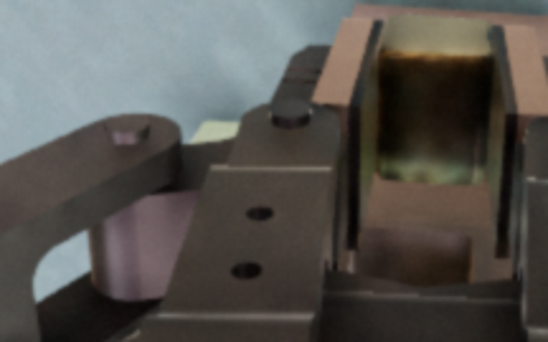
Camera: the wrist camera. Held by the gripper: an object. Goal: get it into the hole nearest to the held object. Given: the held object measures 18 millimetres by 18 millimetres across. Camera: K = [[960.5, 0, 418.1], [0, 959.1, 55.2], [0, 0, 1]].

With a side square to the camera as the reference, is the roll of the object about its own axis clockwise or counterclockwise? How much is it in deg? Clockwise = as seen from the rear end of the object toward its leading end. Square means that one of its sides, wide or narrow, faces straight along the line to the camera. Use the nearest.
Clockwise, 0.7 degrees

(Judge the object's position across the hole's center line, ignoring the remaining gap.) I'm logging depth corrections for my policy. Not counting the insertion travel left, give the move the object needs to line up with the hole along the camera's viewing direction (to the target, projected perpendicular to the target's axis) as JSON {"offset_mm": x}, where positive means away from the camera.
{"offset_mm": -5.8}

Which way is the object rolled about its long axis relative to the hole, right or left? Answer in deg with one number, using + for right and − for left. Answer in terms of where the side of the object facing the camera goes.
-0.9

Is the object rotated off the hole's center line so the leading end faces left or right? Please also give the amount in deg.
Right, 0.8 degrees

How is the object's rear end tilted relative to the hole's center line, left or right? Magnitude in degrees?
Left, 0.8 degrees
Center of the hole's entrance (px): [411, 263]
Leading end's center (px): [431, 159]
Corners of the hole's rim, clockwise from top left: [355, 226], [472, 234], [475, 304], [343, 295]
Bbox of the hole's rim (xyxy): [343, 226, 475, 304]
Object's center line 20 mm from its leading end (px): [437, 50]
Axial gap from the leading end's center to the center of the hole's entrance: 17.1 mm
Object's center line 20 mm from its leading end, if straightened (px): [439, 49]
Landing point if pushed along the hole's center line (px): [425, 245]
